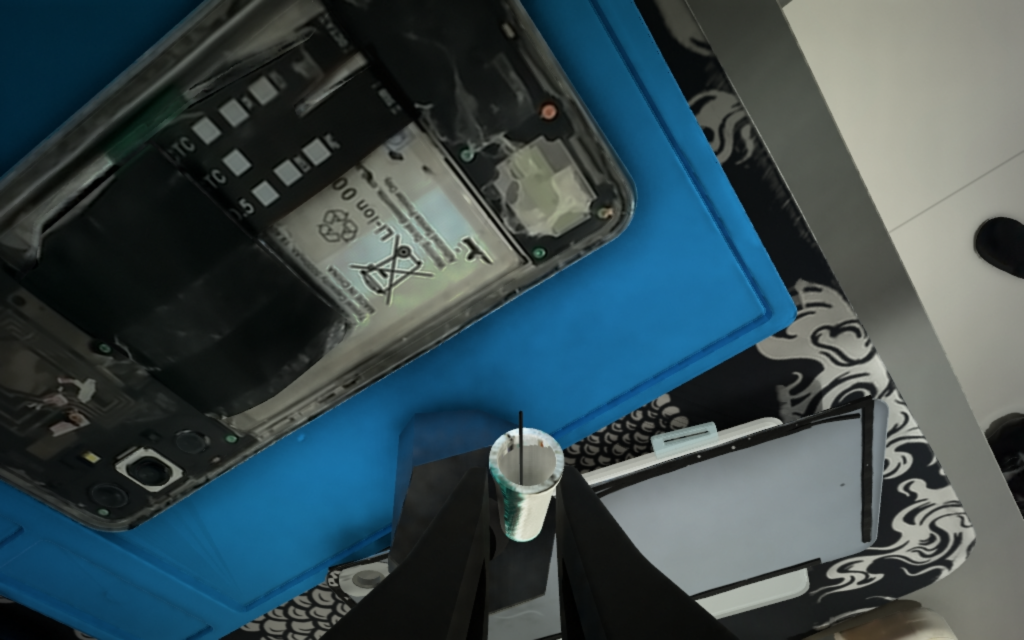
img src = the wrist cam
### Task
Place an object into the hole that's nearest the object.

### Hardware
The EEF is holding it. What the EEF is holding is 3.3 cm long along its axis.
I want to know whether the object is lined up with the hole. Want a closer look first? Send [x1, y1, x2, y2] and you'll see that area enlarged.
[340, 330, 590, 580]
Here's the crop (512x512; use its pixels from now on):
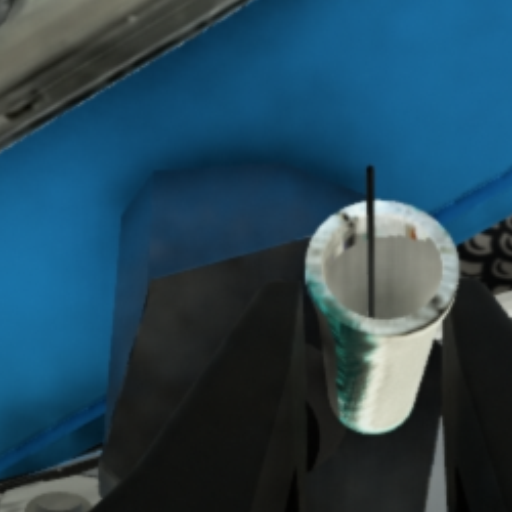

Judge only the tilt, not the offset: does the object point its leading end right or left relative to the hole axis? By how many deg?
Right, 8°

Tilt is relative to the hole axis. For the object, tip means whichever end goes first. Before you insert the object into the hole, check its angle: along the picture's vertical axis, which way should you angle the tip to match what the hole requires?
Up

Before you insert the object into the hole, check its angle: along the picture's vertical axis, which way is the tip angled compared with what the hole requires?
Down

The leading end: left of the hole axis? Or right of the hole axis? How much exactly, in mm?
Right, 7.0 mm

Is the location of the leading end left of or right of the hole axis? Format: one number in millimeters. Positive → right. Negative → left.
7.0

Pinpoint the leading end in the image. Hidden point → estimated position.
(371, 396)

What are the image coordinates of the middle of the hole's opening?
(282, 405)

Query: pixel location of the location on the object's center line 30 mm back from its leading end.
(385, 201)

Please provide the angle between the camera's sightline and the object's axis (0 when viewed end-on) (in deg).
27°

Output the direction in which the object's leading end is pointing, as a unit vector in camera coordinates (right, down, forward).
[-0.02, 0.69, 0.72]

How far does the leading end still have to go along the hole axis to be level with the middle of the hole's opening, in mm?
Unclear when looking along the axis: probably 0 to 9 mm. A look from the side would help.

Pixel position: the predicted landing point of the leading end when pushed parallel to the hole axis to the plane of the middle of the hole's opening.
(358, 410)

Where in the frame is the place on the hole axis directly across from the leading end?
(292, 391)

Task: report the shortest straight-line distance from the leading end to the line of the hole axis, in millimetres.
7.0 mm
